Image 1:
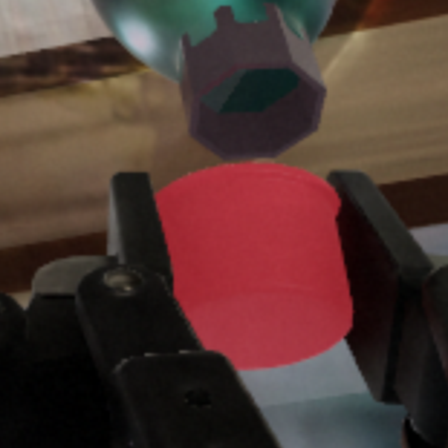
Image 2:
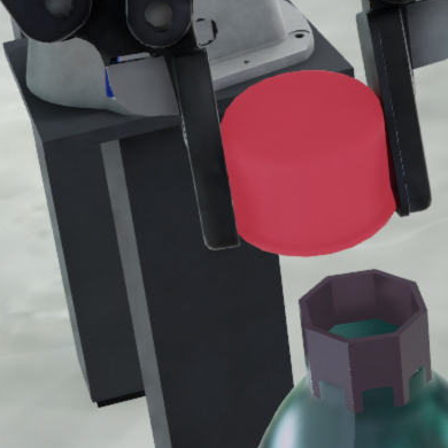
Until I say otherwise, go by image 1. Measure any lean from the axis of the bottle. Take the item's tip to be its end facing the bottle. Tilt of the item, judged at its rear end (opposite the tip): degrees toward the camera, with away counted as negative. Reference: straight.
-8°

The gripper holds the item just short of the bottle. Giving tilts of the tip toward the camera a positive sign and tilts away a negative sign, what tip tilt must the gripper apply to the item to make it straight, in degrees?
-8°

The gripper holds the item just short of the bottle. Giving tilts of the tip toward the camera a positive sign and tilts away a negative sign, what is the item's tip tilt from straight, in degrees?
+8°

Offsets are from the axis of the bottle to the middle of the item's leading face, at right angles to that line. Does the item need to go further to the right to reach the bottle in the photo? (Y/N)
Y

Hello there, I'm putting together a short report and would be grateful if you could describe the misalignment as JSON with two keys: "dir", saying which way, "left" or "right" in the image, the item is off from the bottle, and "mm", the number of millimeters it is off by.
{"dir": "left", "mm": 7.4}

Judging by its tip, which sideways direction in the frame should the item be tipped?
Left

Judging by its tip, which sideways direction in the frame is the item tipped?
Right

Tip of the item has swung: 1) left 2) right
2
